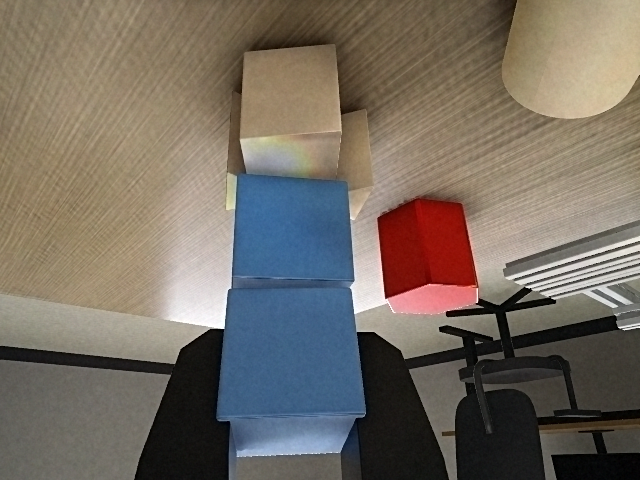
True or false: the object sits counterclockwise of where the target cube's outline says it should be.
True.
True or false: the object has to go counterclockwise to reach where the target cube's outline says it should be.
False.
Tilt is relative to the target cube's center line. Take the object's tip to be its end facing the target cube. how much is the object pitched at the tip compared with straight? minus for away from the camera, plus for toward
-14°
